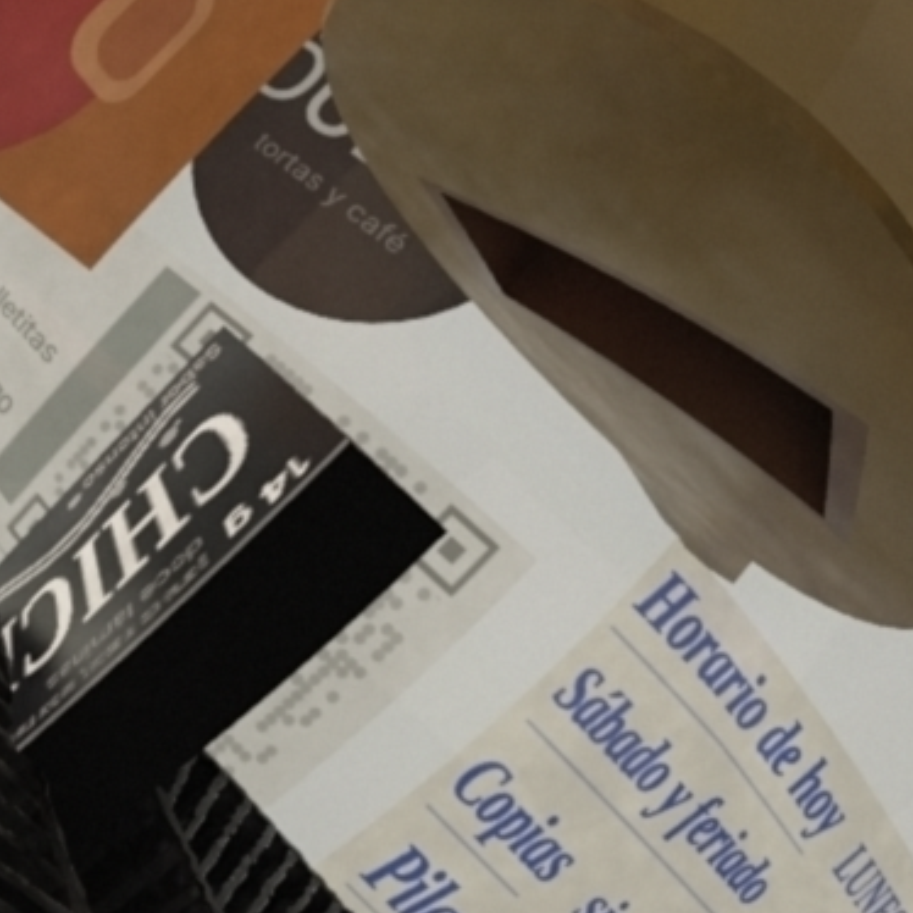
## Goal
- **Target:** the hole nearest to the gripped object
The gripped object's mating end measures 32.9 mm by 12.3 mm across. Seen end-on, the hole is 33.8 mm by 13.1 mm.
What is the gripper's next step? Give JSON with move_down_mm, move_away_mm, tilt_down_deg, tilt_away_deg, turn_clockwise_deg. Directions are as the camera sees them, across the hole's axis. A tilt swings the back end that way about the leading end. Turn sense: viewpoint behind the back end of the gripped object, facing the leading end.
{"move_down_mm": 13.3, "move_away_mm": -17.5, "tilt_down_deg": 0, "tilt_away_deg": 1, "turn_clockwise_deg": 14}
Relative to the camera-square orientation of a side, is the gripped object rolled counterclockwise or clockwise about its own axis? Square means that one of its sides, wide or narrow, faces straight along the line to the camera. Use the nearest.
Clockwise
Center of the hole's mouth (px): (628,333)
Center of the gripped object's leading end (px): (324,405)
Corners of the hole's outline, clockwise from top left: (439,191), (833,411), (824,519), (503,294)
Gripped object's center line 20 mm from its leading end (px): (170,558)
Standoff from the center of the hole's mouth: 0.018 m
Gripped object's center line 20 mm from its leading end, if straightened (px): (171,558)
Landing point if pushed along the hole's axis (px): (461,261)
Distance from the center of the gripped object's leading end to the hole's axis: 0.022 m
